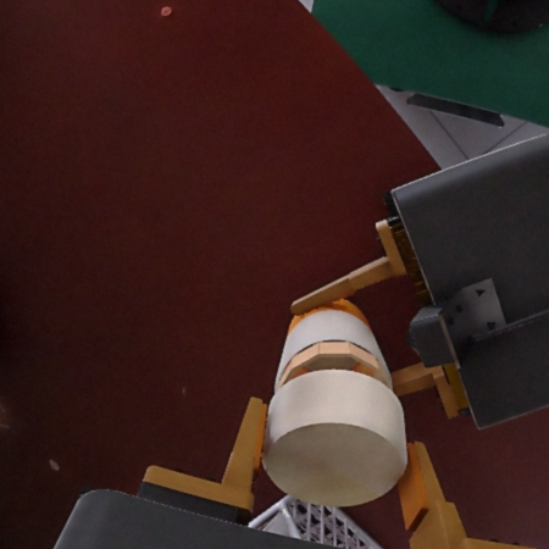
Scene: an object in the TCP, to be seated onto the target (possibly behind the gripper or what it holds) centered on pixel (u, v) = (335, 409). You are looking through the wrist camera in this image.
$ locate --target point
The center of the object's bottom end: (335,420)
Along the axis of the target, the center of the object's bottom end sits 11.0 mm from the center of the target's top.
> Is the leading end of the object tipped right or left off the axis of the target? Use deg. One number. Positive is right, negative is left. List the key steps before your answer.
Leading end at (335,420)
20 mm back along its center line: (333,461)
If it were straight, that would be at (337,443)
The difference has a component of 4.9 px left
At about 2.89 px/mm, that's 4.9 / 2.89 = 1.7 mm
Its tail end leans asin(1.7 / 20) = 5° that way, so its leading end points right
=> 5
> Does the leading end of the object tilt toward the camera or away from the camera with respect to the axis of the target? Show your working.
Leading end at (335,420)
20 mm back along its center line: (333,461)
If it were straight, that would be at (337,443)
The difference has a component of 20.3 px away from the camera
At about 2.56 px/mm, that's 20.3 / 2.56 = 7.9 mm
Its tail end leans asin(7.9 / 20) = 23° that way, so its leading end points toward the camera
=> Toward
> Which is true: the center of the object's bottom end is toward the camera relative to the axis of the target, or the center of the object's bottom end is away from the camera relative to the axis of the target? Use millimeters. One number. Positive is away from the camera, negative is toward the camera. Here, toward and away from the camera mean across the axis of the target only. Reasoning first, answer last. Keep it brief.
Leading end at (335,420), target at (335,409)
Gap along the axis ≈ 11.0 mm
Pushed straight on, it lands at (334,409)
Its miss has a component of 0.0 px toward the camera
Scale that way ≈ 2.33 px/mm
Offset = 0.0 / 2.33 = 0.0 mm
=> 0.0
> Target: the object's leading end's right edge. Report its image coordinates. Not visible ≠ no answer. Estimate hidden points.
(403,419)
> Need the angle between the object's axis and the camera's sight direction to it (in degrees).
47°
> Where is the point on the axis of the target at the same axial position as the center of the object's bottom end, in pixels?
(335,420)
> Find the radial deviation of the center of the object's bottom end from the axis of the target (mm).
0.0 mm
